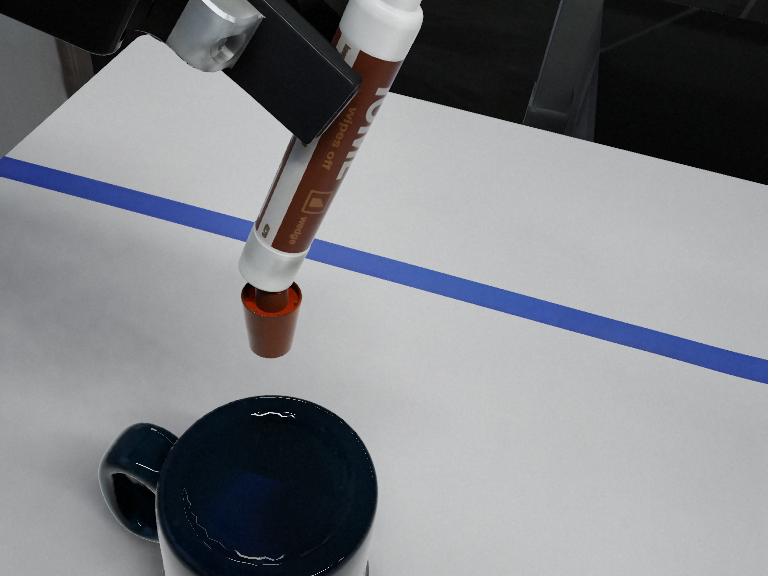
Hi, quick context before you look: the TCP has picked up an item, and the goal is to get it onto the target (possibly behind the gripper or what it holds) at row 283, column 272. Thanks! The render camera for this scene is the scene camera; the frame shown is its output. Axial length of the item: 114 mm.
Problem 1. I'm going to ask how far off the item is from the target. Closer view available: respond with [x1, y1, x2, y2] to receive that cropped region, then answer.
[180, 190, 350, 360]
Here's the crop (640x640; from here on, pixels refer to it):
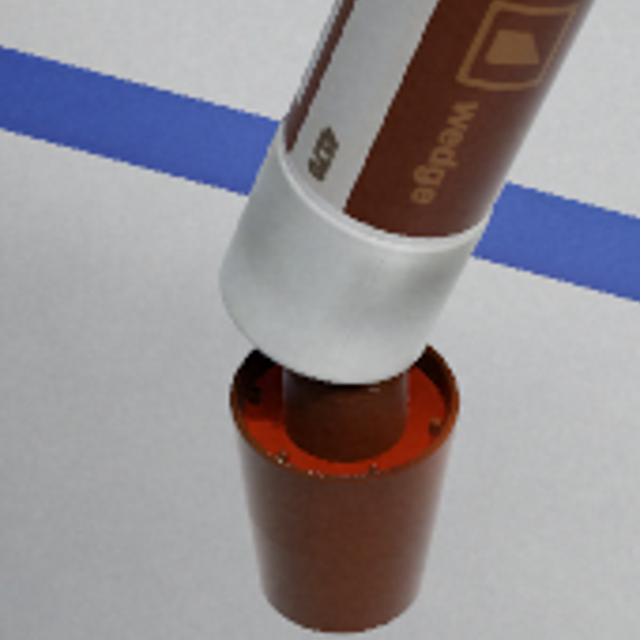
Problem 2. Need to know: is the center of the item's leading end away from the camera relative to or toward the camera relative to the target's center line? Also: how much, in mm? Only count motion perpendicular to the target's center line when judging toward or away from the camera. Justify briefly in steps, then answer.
Bottom at (324, 303), target at (346, 351)
Gap along the axis ≈ 3.2 mm
Pushed straight on, it lands at (323, 331)
Its miss has a component of 18.8 px away from the camera
Scale that way ≈ 8.63 px/mm
Offset = 18.8 / 8.63 = 2.2 mm
Final answer: away, 2.2 mm
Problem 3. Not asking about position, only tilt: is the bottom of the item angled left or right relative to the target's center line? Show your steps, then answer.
Bottom at (324, 303)
30 mm back along its center line: (449, 33)
If it were straight, that would be at (327, 13)
The difference has a component of 122.0 px right
At about 13.6 px/mm, that's 122.0 / 13.6 = 9.0 mm
Its upper end leans asin(9.0 / 30) = 17° that way, so its bottom points left
Final answer: left
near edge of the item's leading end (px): (322, 382)
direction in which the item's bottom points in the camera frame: [-0.41, 0.66, 0.63]
